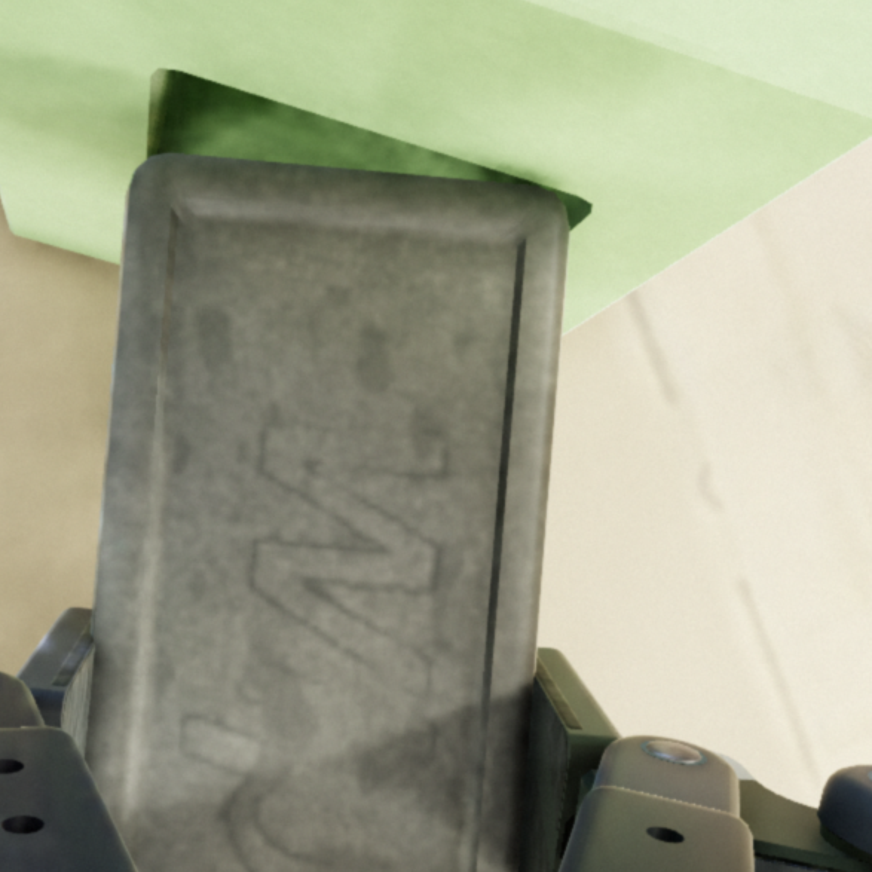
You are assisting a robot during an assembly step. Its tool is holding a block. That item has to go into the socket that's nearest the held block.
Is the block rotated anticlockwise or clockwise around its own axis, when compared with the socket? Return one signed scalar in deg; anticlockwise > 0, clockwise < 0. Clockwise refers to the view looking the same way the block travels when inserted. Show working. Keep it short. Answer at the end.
Across its leading end, its midline runs from (153, 194) to (536, 229)
Matched to the socket, that would run from (153, 184) to (529, 238)
So it's rolled about 7° anticlockwise
=> 7
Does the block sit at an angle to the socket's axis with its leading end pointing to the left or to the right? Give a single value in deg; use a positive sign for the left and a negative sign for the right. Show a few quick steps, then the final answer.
Leading end at (346, 212)
50 mm back along its center line: (314, 615)
If it were straight, that would be at (253, 606)
The difference has a component of 61.0 px to the right
At about 8.02 px/mm, that's 61.0 / 8.02 = 7.6 mm
Its back end leans asin(7.6 / 50) = 9° that way, so its leading end points to the left
=> 9
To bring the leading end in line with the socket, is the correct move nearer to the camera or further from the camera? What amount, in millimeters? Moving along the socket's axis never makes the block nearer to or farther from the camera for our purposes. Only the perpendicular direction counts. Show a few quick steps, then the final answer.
Leading end at (346, 212), socket at (356, 186)
Gap along the axis ≈ 4.1 mm
Pushed straight in, it lands at (353, 179)
Its miss has a component of 5.9 px nearer to the camera
Scale that way ≈ 3.25 px/mm
Offset = 5.9 / 3.25 = 1.8 mm
=> 1.8 mm further
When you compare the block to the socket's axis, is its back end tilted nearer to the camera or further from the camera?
nearer
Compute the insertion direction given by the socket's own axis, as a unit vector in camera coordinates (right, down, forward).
[0.23, -0.97, -0.03]
